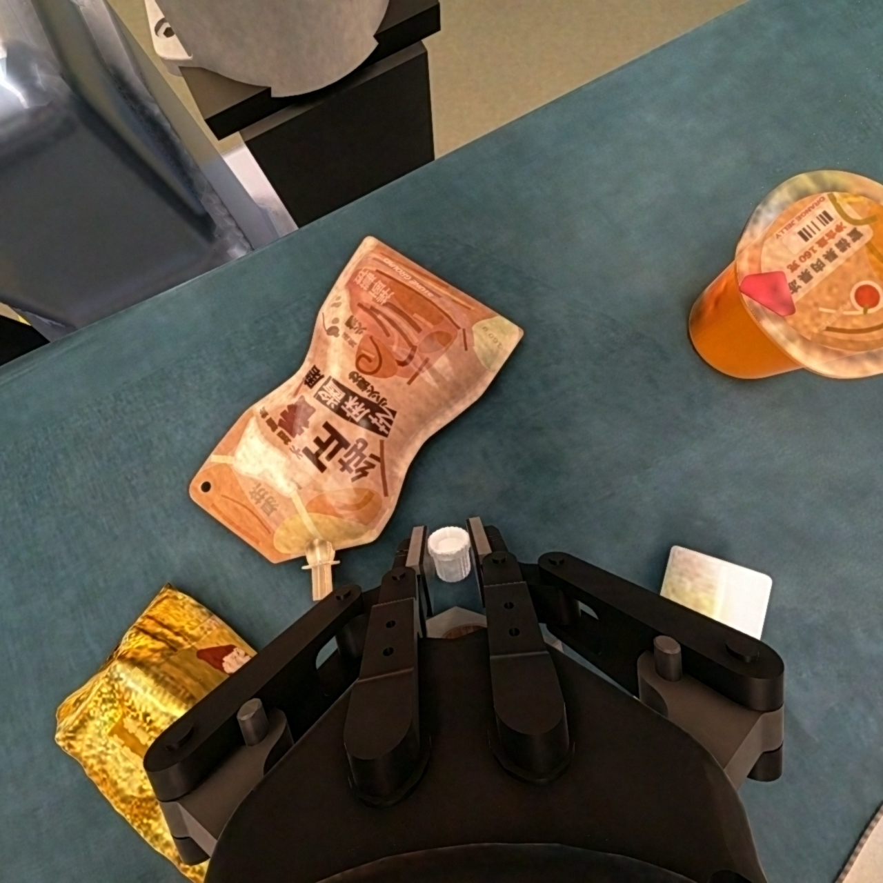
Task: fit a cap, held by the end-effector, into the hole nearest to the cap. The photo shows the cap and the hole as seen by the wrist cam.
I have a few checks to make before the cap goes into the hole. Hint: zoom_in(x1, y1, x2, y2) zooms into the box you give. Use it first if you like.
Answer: zoom_in(370, 510, 550, 690)
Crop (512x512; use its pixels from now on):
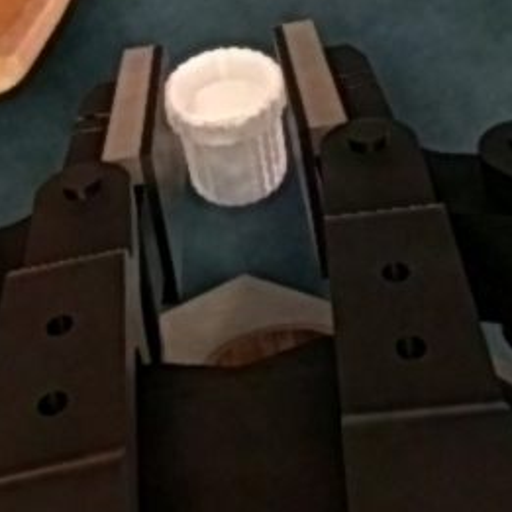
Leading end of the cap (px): (239, 171)
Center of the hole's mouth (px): (277, 361)
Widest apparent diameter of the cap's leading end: 97 px
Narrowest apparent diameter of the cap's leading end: 69 px
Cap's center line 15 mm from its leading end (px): (224, 96)
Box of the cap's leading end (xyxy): [191, 137, 287, 208]
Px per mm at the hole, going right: 6.4
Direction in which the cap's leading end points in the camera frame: [0.16, 0.92, 0.35]
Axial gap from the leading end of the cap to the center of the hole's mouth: 2.82 cm
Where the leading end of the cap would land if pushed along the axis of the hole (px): (273, 352)
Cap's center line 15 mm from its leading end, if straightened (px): (221, 78)

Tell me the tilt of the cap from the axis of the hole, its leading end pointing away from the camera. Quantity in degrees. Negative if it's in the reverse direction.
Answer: 27

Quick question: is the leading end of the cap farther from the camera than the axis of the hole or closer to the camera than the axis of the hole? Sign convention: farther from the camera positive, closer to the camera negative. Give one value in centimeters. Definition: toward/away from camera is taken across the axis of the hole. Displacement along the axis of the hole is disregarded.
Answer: 0.32
